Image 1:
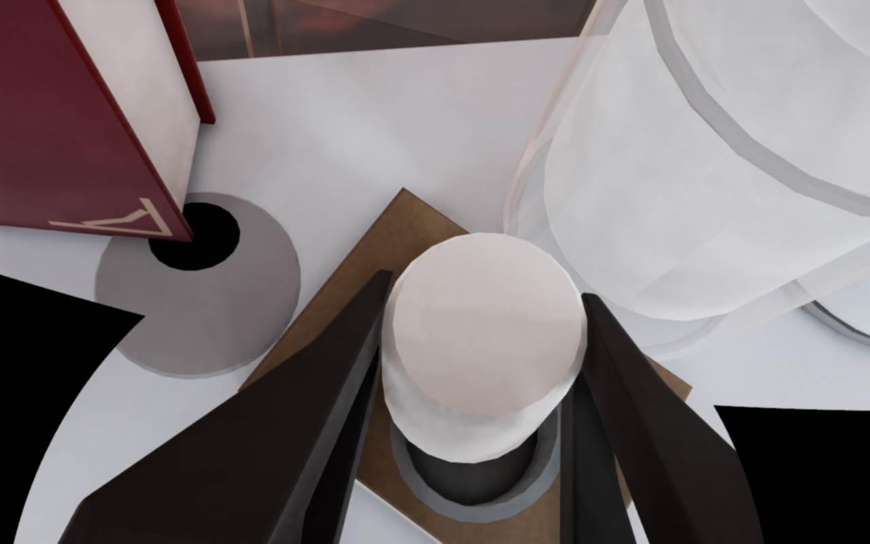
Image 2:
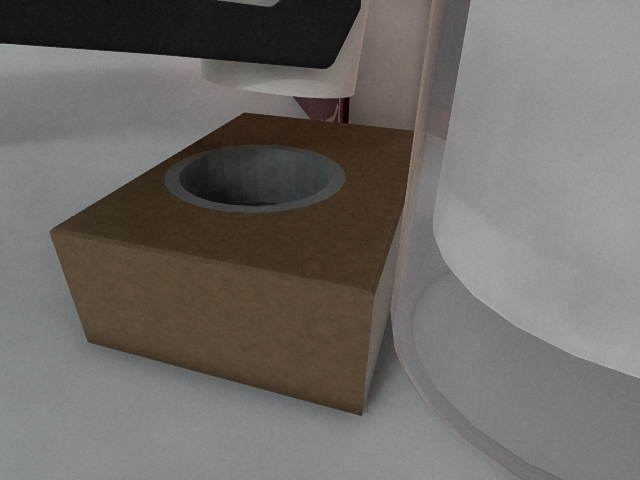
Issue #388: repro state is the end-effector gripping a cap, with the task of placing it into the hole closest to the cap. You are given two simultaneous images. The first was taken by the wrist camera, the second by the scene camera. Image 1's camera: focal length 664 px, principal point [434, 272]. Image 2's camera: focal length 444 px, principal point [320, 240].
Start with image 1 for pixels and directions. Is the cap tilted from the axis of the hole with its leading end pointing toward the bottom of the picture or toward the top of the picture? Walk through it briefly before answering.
Leading end at [469, 372]
20 mm back along its center line: [480, 339]
If it were straight, that would be at [488, 353]
The difference has a component of 13.7 px toward the top of the picture
At about 5.4 px/mm, that's 13.7 / 5.4 = 2.5 mm
Its tail end leans asin(2.5 / 20) = 7° that way, so its leading end points toward the bottom of the picture
Answer: Down
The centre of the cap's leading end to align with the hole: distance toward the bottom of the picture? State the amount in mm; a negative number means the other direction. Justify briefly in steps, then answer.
Leading end at [469, 372], hole at [482, 421]
Gap along the axis ≈ 20.3 mm
Pushed straight in, it lands at [454, 387]
Its miss has a component of 33.8 px toward the top of the picture
Scale that way ≈ 4.26 px/mm
Offset = 33.8 / 4.26 = 7.9 mm
Answer: 7.9
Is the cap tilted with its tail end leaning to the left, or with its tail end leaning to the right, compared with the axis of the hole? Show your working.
Leading end at [469, 372]
20 mm back along its center line: [480, 339]
If it were straight, that would be at [488, 353]
The difference has a component of 6.8 px to the left
At about 5.39 px/mm, that's 6.8 / 5.39 = 1.3 mm
Its tail end leans asin(1.3 / 20) = 4° that way, so its leading end points to the right
Answer: Left
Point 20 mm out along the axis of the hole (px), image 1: [500, 411]
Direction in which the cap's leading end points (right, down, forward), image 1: [-0.06, 0.44, 0.90]
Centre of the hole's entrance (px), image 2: [256, 173]
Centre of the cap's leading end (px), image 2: [278, 83]
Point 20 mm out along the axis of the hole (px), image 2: [251, 93]
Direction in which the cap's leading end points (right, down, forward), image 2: [-0.12, 0.89, 0.43]
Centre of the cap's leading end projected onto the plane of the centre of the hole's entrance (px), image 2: [280, 161]
